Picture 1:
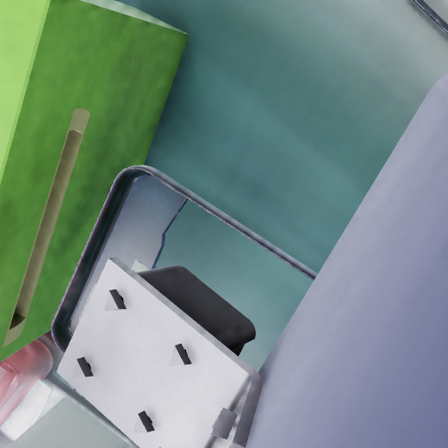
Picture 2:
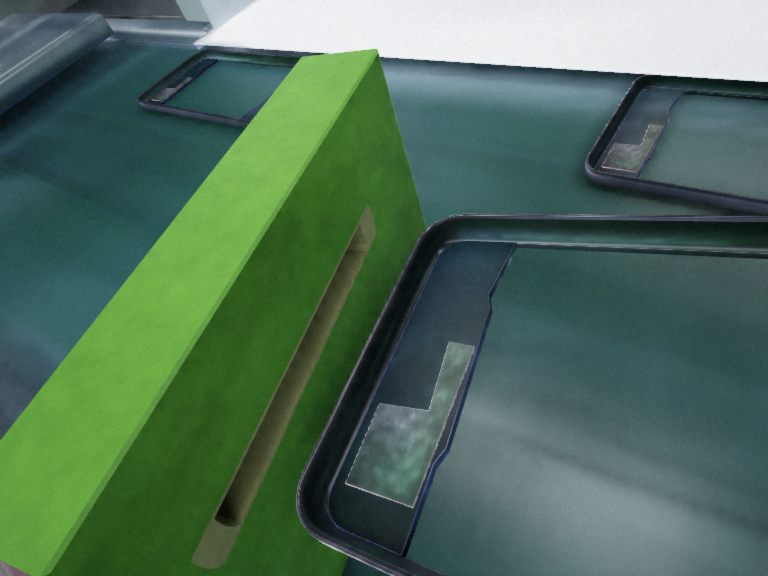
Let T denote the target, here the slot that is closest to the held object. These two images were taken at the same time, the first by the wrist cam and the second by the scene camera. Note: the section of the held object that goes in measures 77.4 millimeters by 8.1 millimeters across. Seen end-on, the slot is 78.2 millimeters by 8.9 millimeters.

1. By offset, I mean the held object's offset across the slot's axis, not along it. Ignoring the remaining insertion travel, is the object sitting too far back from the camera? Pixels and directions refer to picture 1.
No.
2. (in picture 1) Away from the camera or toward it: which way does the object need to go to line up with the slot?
away
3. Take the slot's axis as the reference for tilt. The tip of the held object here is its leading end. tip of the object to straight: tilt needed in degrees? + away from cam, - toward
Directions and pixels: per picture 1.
-4°
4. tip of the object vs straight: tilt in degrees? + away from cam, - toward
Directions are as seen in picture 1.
+4°
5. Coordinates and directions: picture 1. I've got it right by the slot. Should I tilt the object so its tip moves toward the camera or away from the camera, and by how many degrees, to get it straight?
Tip toward the camera, 4°
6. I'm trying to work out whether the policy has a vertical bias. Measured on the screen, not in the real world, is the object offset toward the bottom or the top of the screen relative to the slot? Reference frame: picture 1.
Top
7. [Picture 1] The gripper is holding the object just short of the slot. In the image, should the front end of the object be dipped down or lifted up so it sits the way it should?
down
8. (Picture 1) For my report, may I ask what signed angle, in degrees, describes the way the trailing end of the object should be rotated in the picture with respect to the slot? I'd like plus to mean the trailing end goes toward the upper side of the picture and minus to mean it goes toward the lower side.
+8°
